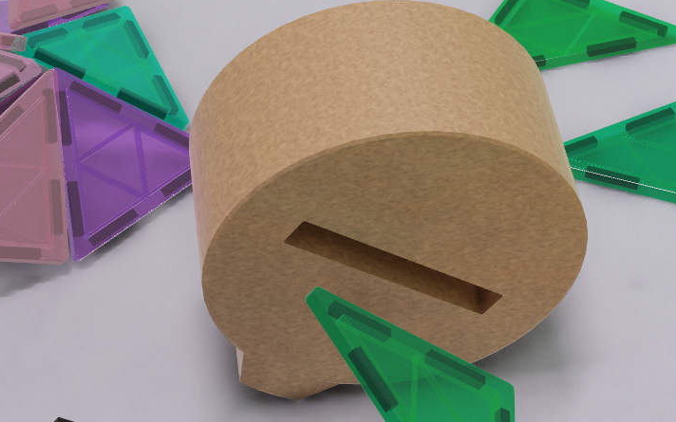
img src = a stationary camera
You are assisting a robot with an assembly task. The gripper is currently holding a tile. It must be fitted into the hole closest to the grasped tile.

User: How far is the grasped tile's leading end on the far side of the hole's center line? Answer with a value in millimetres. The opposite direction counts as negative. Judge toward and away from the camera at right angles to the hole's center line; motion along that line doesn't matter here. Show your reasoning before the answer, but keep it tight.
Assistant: Leading end at (412, 340), hole at (396, 269)
Gap along the axis ≈ 27.5 mm
Pushed straight in, it lands at (397, 268)
Its miss has a component of 0.7 px towards the camera
Scale that way ≈ 2.07 px/mm
Offset = 0.7 / 2.07 = 0.3 mm
So: -0.3

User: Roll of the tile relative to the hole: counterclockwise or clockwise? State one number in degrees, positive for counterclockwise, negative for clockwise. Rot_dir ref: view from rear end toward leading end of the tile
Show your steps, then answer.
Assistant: Across its leading end, its midline runs from (312, 290) to (507, 388)
Matched to the hole, that would run from (314, 288) to (505, 390)
So it's rolled about 2° counterclockwise
So: 2

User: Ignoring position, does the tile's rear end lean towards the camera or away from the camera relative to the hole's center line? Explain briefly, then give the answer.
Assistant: Leading end at (412, 340)
20 mm back along its center line: (410, 393)
If it were straight, that would be at (423, 396)
The difference has a component of 4.6 px towards the camera
At about 2.01 px/mm, that's 4.6 / 2.01 = 2.3 mm
Its rear end leans asin(2.3 / 20) = 7° that way, so its leading end points away from the camera
So: towards

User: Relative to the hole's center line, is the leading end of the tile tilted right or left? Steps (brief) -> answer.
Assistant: Leading end at (412, 340)
20 mm back along its center line: (410, 393)
If it were straight, that would be at (423, 396)
The difference has a component of 12.3 px left
At about 3.53 px/mm, that's 12.3 / 3.53 = 3.5 mm
Its rear end leans asin(3.5 / 20) = 10° that way, so its leading end points right
So: right

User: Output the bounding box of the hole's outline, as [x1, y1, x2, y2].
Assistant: [282, 220, 503, 314]

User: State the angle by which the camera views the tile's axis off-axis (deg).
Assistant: 48 deg

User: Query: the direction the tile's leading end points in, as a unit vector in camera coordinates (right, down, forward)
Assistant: [0.05, -0.68, 0.73]

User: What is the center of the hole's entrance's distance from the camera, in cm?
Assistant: 50.4 cm

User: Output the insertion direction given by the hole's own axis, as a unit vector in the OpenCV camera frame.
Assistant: [-0.14, -0.73, 0.67]
